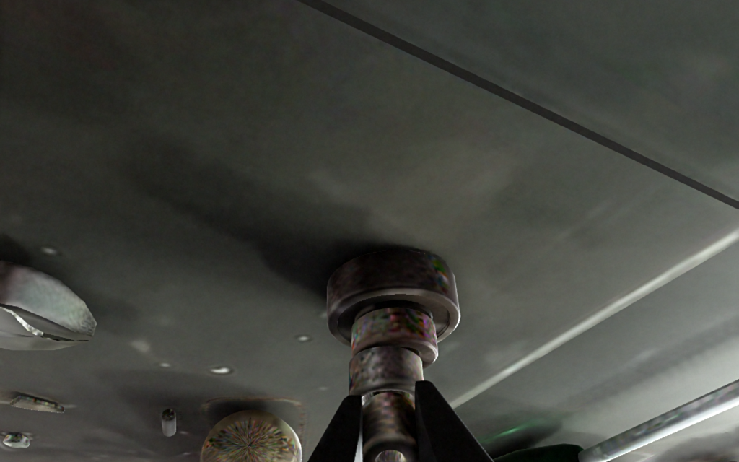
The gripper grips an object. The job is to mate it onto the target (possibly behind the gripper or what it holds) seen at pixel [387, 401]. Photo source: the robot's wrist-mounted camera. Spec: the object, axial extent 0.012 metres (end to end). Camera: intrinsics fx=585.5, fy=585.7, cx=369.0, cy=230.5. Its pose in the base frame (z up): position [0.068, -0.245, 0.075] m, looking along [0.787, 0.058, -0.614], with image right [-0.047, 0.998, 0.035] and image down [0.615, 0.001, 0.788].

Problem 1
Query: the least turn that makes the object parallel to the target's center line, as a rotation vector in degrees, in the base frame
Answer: [-2, 25, 0]
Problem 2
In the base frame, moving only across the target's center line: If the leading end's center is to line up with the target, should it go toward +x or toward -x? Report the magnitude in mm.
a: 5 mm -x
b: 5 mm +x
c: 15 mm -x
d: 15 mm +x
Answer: b
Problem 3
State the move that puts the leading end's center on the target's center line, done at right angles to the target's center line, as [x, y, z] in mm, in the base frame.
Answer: [4.7, 0.2, 0.0]
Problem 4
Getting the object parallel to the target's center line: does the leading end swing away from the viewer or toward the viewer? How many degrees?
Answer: Toward, 25°
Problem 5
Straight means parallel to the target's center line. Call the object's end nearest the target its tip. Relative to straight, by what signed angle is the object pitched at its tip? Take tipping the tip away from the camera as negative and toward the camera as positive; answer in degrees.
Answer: -25°
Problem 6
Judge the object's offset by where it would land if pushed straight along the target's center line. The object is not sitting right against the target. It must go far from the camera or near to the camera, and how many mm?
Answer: Far from the camera, by 5 mm.
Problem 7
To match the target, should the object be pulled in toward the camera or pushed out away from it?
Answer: Pushed out
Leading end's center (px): (388, 411)
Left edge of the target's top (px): (348, 402)
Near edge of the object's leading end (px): (387, 389)
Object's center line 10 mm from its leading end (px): (390, 451)
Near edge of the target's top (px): (386, 385)
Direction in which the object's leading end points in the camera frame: [-0.01, -0.45, 0.89]
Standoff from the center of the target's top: 4 mm
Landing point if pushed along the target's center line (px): (387, 392)
